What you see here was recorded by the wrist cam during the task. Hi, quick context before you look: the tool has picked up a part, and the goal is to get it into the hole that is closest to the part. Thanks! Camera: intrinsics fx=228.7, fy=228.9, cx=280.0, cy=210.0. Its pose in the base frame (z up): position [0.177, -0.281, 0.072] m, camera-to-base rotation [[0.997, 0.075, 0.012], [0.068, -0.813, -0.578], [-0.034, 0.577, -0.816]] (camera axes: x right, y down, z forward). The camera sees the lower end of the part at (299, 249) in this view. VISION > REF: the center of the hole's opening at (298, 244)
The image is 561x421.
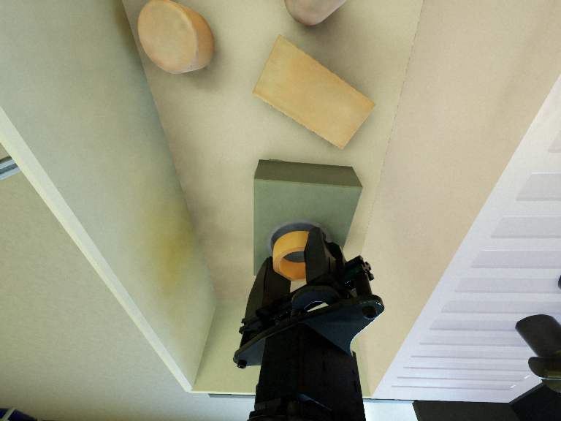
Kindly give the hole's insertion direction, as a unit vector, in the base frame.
[0.00, 0.00, -1.00]

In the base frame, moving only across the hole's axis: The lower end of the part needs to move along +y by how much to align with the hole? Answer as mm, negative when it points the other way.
3

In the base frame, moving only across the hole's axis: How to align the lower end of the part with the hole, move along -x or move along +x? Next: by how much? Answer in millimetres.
-x, 1 mm

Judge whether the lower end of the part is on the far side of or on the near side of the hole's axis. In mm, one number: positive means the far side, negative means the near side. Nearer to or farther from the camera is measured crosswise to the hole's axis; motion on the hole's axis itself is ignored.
3

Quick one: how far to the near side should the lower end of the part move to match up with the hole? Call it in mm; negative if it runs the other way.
3

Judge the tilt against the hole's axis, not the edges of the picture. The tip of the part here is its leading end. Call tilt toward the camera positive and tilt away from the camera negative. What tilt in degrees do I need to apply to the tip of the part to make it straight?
-4°
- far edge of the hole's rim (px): (299, 264)
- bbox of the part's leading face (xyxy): [273, 230, 325, 265]
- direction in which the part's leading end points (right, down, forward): [0.01, -0.63, 0.78]
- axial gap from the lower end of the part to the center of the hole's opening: 3 mm
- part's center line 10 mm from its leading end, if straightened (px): (299, 259)
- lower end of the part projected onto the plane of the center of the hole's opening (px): (299, 247)
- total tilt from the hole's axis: 4°
